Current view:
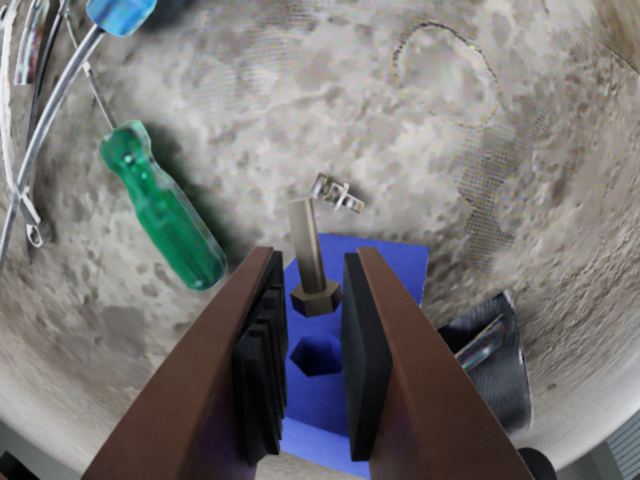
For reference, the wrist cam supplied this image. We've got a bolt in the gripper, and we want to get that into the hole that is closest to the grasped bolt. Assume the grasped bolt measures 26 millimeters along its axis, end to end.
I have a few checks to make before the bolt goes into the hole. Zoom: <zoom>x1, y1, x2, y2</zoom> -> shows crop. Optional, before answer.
<zoom>200, 170, 510, 480</zoom>
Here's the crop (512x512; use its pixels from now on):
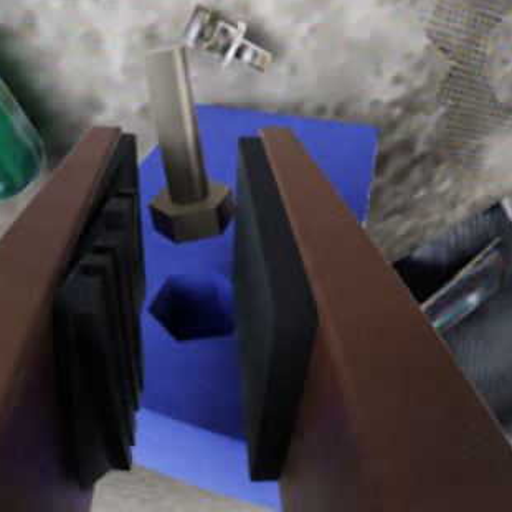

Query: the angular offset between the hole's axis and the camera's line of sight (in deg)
39

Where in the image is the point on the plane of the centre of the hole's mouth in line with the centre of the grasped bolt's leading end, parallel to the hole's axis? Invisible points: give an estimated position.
(205, 313)

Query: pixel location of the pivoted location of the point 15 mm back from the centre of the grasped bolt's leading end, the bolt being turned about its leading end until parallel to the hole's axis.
(185, 136)

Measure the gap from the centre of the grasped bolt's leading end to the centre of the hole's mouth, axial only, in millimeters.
22.4

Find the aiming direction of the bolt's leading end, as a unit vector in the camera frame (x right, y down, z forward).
[0.16, 0.95, 0.27]

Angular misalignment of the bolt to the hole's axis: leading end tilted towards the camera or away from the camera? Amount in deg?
13° towards

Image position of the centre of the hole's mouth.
(197, 303)

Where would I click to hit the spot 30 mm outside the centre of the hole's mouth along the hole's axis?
(181, 172)

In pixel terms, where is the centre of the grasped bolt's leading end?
(195, 222)

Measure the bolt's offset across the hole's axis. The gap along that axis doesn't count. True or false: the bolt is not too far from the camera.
True

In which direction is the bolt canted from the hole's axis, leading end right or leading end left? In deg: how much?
4° right

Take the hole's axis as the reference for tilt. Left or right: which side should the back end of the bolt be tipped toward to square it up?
Right
